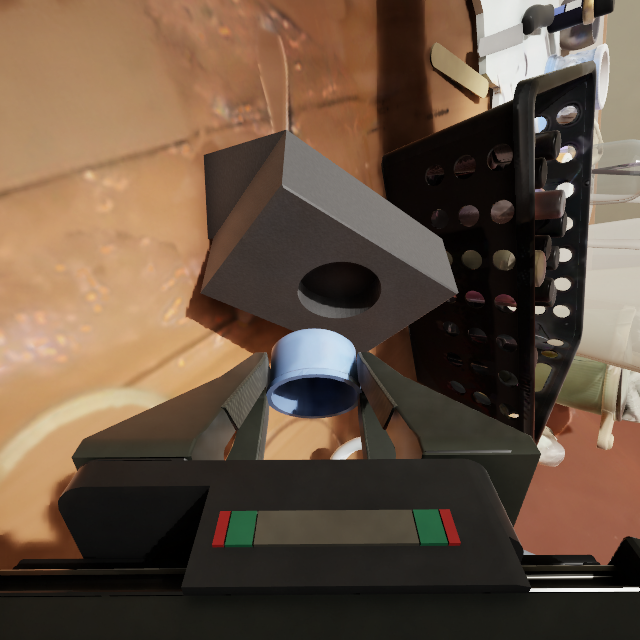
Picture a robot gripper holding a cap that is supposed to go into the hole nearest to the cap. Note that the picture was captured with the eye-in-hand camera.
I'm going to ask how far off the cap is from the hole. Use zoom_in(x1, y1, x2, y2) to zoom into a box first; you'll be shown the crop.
zoom_in(160, 170, 420, 430)
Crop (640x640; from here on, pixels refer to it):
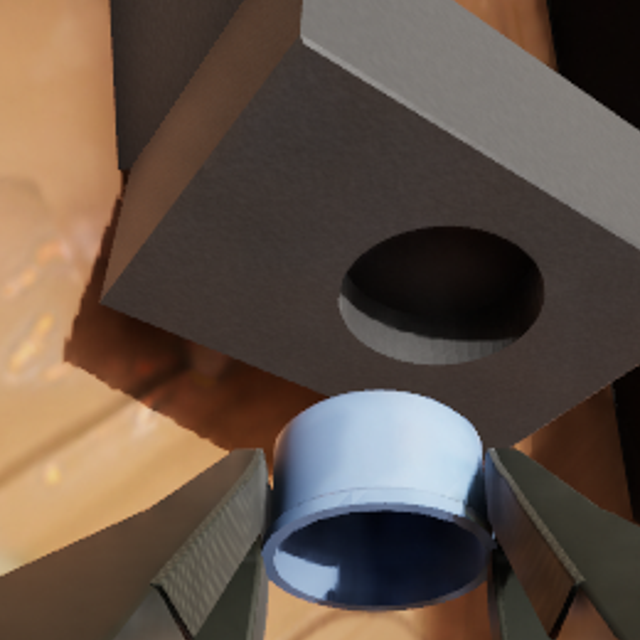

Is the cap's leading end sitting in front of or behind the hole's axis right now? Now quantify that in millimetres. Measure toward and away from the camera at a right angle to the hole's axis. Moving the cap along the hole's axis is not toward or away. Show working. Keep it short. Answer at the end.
Leading end at (378, 444), hole at (441, 301)
Gap along the axis ≈ 27.1 mm
Pushed straight in, it lands at (377, 312)
Its miss has a component of 9.2 px away from the viewer
Scale that way ≈ 3.82 px/mm
Offset = 9.2 / 3.82 = 2.4 mm
Answer: behind, 2.4 mm

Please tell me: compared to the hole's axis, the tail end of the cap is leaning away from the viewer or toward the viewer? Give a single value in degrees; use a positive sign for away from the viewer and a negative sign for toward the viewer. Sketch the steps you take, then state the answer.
If it were straight, the cap would be seen about 57° from end-on
It's seen about 57° from end-on
Its tail end leans 57 - 57 = 0°
Answer: 0

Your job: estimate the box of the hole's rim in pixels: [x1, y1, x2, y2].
[338, 226, 544, 364]

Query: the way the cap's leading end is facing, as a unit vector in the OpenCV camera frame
[-0.02, -0.79, 0.61]

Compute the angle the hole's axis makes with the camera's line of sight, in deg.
49°

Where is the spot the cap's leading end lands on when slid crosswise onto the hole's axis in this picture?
(449, 434)
